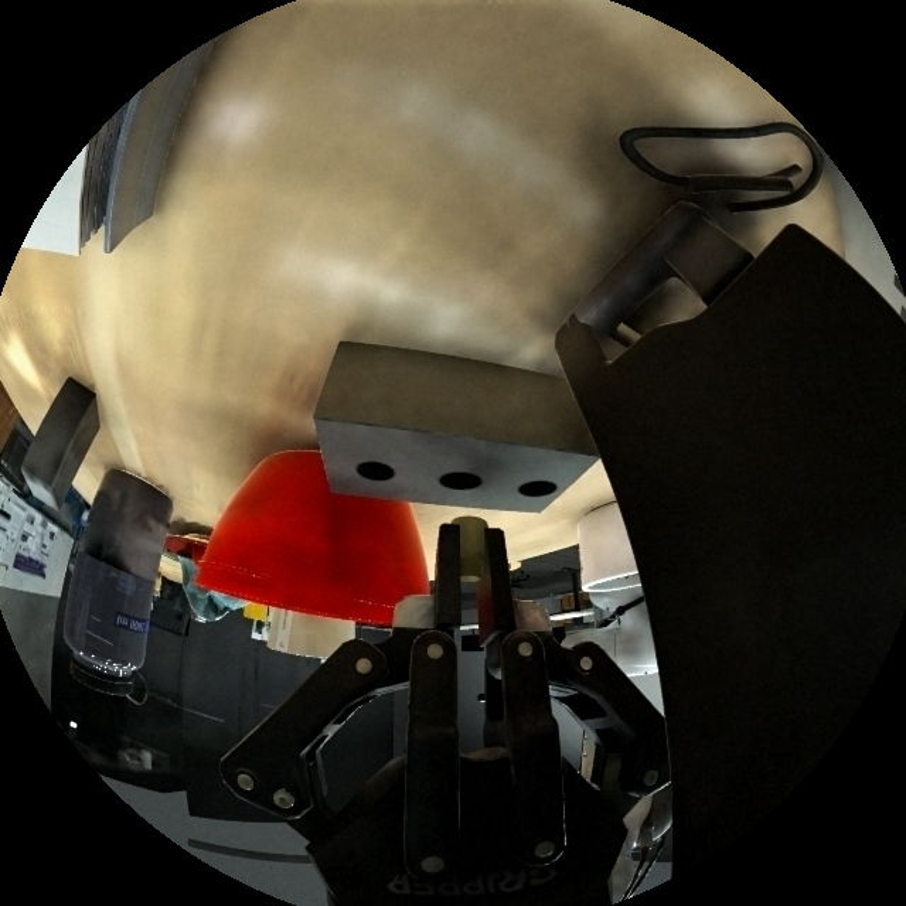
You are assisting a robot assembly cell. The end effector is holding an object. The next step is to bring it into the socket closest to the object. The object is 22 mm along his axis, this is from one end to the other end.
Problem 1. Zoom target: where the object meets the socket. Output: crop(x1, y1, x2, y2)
crop(370, 450, 560, 640)
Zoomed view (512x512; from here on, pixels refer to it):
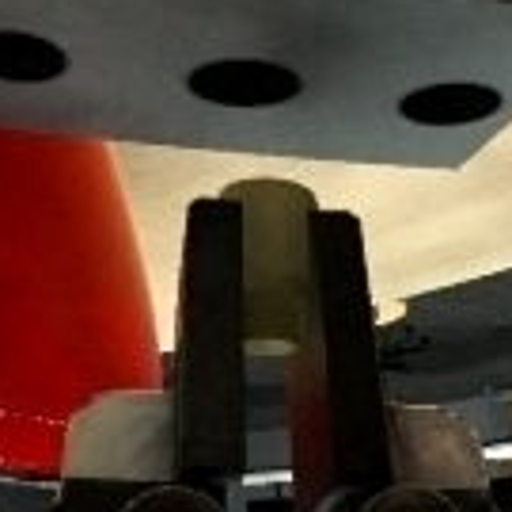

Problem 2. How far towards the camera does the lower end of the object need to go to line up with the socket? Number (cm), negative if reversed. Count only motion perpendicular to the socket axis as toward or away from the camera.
0.86

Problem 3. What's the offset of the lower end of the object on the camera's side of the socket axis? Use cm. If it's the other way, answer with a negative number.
-0.86

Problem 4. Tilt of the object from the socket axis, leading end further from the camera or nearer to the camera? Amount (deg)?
further, 7 degrees

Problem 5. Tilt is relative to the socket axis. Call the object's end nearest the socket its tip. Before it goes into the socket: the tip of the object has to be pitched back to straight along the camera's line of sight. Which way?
Toward the lens

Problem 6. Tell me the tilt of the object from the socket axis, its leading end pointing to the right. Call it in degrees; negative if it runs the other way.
1

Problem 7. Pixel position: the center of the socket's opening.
(244, 84)

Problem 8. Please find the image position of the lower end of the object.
(267, 194)

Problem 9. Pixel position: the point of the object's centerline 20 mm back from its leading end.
(265, 334)

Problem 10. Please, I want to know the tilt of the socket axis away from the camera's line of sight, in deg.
63 degrees

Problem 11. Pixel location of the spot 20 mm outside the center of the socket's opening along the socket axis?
(244, 227)

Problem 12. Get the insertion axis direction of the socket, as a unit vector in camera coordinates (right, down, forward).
[0.01, -0.84, 0.54]

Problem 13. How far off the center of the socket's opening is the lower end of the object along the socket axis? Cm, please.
1.25 cm

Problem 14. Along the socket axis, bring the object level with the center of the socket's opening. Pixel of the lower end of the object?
(266, 111)

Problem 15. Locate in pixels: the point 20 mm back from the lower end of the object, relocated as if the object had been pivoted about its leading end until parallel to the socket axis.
(268, 339)
